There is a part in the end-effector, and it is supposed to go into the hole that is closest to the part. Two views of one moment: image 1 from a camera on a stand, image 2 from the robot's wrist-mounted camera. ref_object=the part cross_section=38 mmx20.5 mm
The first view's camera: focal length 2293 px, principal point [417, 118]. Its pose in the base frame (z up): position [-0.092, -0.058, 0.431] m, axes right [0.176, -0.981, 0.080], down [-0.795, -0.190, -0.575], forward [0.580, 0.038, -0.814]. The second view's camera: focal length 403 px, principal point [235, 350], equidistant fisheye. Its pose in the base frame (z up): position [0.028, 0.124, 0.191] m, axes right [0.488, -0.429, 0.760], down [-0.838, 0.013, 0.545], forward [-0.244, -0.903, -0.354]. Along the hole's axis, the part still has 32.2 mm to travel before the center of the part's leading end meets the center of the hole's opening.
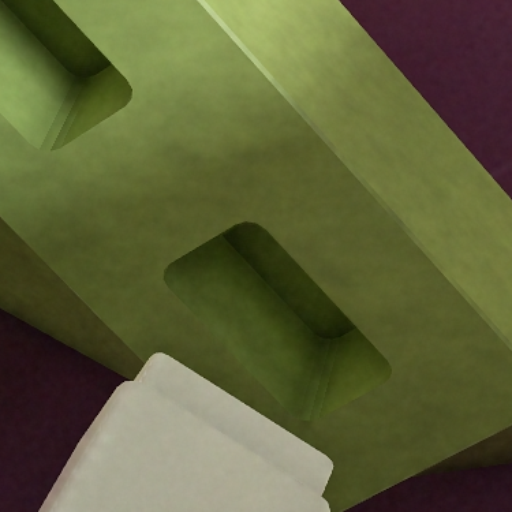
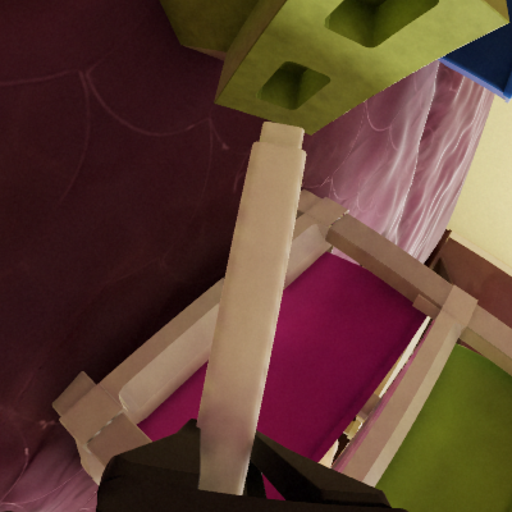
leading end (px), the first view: [224, 437]
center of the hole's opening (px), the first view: [278, 324]
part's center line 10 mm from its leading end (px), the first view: [204, 476]
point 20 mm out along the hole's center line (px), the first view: [255, 399]
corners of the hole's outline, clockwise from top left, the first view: [154, 272], [252, 214], [400, 374], [302, 427]
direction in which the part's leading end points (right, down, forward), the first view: [0.23, -0.48, 0.85]
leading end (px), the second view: [281, 145]
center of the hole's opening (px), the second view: [290, 87]
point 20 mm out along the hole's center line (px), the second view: [284, 124]
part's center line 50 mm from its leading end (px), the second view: [260, 254]
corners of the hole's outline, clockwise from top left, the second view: [286, 59], [334, 78], [294, 111], [253, 97]
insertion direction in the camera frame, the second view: [0.18, -0.98, -0.10]
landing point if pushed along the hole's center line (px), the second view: [292, 84]
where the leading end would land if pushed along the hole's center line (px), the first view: [263, 313]
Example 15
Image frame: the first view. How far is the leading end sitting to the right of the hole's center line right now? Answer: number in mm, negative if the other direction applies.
-3
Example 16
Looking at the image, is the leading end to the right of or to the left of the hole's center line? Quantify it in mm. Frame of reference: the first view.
left, 3 mm
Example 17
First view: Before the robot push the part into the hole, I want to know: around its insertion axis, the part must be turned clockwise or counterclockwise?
Clockwise
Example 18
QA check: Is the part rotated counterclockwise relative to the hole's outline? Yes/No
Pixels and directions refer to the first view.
Yes
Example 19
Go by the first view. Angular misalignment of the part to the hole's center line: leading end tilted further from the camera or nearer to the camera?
further
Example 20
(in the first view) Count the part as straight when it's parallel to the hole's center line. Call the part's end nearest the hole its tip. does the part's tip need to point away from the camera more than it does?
no
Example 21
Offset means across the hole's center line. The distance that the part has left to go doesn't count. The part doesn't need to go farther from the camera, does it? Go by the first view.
Yes, it does.
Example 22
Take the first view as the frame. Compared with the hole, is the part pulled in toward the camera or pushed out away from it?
Pulled in
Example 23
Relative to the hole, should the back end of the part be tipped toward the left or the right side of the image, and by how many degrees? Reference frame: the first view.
Toward the right side, 5.9 degrees
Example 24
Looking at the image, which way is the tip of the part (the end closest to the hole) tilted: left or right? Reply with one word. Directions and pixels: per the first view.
right
